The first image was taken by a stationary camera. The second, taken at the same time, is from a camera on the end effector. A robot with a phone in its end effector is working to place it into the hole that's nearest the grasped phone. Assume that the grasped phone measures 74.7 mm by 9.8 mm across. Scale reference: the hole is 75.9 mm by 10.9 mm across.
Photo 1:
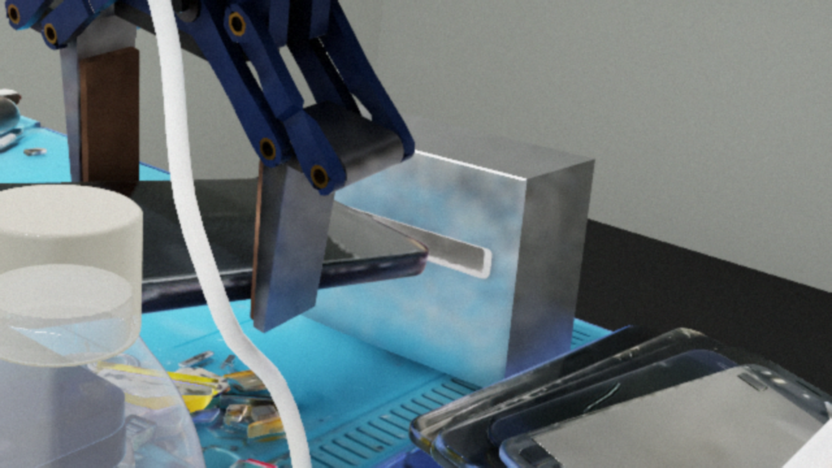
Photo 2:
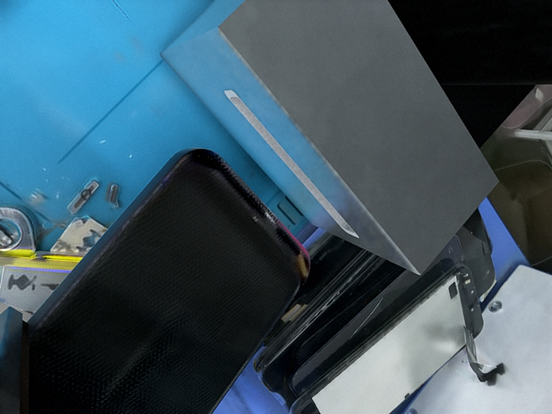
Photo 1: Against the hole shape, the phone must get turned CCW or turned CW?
CCW
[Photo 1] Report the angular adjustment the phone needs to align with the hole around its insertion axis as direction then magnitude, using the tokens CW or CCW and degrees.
CCW 8.2
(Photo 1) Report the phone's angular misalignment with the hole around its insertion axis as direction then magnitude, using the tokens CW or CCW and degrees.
CW 8.2
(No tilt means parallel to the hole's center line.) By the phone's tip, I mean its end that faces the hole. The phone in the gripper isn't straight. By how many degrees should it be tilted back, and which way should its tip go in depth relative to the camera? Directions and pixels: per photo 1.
5.1°, tip toward the camera
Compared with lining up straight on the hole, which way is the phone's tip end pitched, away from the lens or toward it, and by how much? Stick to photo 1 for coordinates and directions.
Away from the lens, 5.1°
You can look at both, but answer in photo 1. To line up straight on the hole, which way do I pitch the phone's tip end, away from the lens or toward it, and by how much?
Toward the lens, 5.1°
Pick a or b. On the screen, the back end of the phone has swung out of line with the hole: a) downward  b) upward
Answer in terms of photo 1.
b
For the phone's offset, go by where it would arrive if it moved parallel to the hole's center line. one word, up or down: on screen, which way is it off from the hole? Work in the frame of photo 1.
up
